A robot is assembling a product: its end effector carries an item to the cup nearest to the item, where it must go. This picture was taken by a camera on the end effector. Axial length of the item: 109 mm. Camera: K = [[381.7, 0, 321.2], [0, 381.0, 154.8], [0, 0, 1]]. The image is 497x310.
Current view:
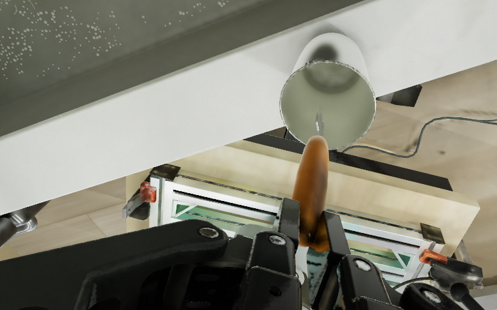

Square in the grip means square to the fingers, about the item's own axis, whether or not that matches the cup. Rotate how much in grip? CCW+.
-30°

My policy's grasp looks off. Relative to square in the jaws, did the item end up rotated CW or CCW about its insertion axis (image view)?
CCW

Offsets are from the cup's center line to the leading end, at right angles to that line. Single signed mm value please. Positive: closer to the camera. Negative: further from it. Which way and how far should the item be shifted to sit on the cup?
-5.0

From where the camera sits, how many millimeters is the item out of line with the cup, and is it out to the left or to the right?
3.5 mm, to the left

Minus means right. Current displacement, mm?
3.5 mm

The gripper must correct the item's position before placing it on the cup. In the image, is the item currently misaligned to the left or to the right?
To the left
